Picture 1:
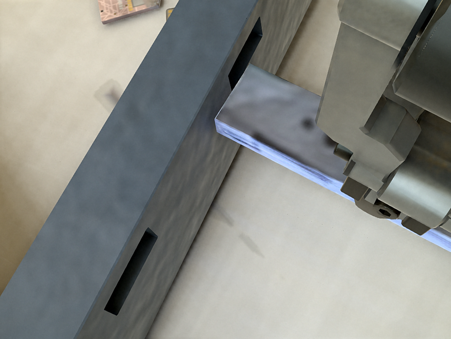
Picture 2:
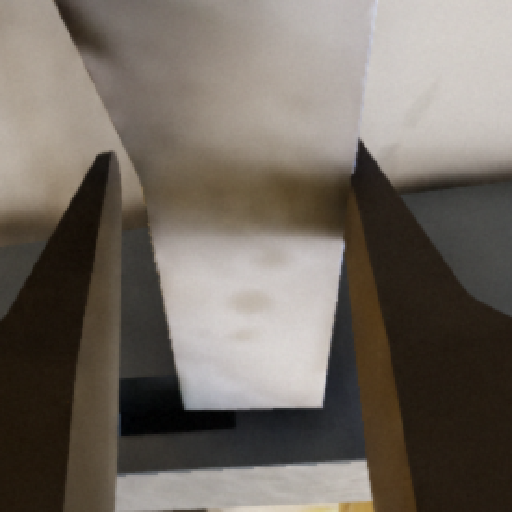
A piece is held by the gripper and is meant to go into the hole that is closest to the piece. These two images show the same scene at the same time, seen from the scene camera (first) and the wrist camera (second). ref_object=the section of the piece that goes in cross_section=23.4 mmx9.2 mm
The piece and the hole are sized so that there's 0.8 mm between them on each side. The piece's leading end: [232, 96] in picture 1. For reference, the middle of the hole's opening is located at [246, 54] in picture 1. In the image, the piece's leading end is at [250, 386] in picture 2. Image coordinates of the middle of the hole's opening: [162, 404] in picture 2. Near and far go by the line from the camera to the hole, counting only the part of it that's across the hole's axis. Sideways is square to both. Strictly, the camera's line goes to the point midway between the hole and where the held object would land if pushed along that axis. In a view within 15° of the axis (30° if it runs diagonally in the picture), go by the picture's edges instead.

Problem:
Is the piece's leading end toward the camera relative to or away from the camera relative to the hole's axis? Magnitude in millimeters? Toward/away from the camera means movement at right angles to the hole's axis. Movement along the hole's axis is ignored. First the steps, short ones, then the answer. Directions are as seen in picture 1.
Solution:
Picture 1: leading end at [232, 96], hole at [246, 54]
Picture 2: leading end at [250, 386], hole at [162, 404]
Let g be the gap along the axis, d the offset away from picture 1's camera, and s the offset downward in picture 1
s ≈ 14.1 mm
In picture 1 it looks -0.4 mm out along the axis: 0.95 g + 0.32 d - 0.01 s = -0.4
In picture 2 it looks -5.5 mm out along the axis: 0.42 g + 0.91 d - 0.01 s = -5.5
Solving: g = 2.0 mm, d = -6.8 mm
Answer: Toward, 6.8 mm

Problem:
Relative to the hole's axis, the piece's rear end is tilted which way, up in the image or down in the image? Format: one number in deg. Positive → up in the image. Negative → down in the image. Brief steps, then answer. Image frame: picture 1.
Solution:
Leading end at [232, 96]
30 mm back along its center line: [317, 136]
If it were straight, that would be at [322, 126]
The difference has a component of 10.7 px down in the image
At about 3.34 px/mm, that's 10.7 / 3.34 = 3.2 mm
Its rear end leans asin(3.2 / 30) = 6° that way, so its leading end points up in the image
Answer: -6

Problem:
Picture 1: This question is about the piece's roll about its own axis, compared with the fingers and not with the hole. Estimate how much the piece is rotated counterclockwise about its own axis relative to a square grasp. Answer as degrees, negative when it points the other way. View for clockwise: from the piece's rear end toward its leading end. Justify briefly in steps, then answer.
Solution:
Across its leading end, its midline runs from [213, 124] to [250, 69]
Square in the fingers, that would run from [214, 125] to [250, 69]
So it's rolled about 1° clockwise
Answer: -1

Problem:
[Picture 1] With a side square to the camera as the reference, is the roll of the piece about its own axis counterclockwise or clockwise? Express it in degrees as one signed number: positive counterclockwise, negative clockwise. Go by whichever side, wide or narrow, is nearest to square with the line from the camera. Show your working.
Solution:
Across its leading end, its midline runs from [213, 124] to [250, 69]
Square to the camera, that would run from [217, 129] to [247, 63]
So it's rolled about 27° clockwise
Answer: -27

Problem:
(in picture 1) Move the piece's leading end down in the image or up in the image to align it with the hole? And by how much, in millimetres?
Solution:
Up, 14.1 mm
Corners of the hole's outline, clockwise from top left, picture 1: [260, 14], [262, 35], [232, 94], [227, 75]
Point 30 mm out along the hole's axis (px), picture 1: [333, 80]
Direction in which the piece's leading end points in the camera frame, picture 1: [-0.86, -0.43, 0.28]
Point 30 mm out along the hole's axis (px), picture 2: [114, 327]
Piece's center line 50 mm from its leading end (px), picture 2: [231, 200]
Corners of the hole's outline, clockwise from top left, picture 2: [96, 381], [233, 369], [235, 428], [93, 438]
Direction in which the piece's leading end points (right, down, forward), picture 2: [0.15, 0.53, 0.83]
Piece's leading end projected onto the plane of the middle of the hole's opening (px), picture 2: [252, 391]
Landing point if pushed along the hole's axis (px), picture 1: [226, 94]

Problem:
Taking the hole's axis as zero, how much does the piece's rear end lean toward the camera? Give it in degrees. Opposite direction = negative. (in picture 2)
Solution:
0
